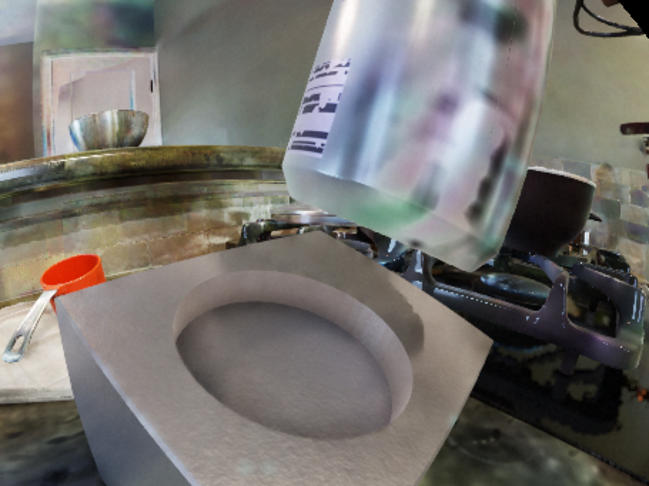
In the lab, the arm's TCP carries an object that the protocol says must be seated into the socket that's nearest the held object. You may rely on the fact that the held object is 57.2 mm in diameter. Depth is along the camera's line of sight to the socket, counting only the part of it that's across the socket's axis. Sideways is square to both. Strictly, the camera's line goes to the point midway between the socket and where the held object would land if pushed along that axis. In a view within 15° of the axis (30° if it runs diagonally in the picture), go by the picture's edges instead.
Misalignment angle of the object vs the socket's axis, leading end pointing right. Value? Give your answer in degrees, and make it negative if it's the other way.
-0.5
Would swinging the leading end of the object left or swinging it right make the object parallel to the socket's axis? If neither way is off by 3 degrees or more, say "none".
none
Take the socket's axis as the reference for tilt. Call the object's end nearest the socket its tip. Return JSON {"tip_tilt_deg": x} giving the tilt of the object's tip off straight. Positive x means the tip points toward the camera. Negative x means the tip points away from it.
{"tip_tilt_deg": 13.8}
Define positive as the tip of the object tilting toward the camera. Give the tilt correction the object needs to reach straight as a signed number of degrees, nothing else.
-13.8
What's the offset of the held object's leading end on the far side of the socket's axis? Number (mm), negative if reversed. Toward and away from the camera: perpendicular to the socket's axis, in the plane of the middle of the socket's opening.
21.5
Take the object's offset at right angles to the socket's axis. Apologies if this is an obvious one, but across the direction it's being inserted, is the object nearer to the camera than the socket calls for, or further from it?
further
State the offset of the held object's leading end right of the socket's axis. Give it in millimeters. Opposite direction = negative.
9.5
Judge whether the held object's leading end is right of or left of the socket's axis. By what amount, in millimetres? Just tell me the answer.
right, 9.5 mm
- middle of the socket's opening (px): (300, 334)
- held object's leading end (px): (382, 231)
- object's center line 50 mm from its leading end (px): (436, 59)
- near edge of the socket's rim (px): (253, 422)
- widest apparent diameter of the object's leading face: 202 px
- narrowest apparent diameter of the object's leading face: 8 px
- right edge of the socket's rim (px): (413, 382)
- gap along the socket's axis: 23.8 mm
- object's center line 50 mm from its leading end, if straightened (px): (441, 43)
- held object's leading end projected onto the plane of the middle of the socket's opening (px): (351, 307)
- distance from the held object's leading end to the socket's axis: 23.5 mm
